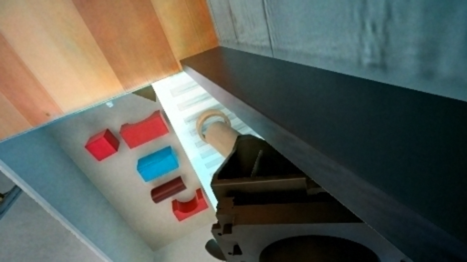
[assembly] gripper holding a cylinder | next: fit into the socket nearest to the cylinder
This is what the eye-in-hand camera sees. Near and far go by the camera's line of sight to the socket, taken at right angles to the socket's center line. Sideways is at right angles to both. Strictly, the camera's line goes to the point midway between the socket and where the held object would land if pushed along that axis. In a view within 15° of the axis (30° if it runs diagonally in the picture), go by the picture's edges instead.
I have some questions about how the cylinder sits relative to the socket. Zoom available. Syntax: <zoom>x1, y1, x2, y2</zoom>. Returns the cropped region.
<zoom>170, 90, 270, 190</zoom>
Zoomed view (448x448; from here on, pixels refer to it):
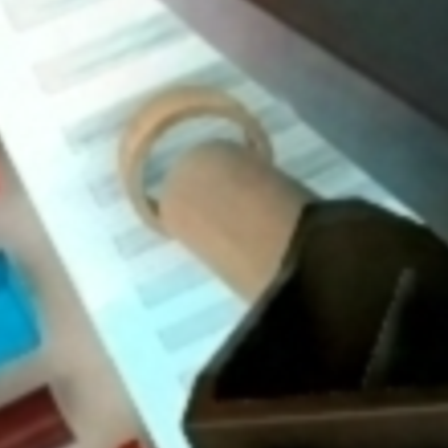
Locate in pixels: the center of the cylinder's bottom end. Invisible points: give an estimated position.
(211, 193)
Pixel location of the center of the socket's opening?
(203, 175)
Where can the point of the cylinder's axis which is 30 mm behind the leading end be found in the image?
(271, 240)
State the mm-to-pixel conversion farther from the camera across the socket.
3.3
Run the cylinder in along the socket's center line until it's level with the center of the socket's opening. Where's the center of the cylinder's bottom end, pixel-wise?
(197, 171)
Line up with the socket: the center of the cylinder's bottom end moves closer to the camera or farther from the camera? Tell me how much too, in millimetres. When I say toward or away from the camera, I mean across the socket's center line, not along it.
farther, 1.8 mm
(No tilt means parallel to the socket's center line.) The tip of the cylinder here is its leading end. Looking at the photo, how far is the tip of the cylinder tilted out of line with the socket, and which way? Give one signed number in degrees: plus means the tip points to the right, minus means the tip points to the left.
-12°
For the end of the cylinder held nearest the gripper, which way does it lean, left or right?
right
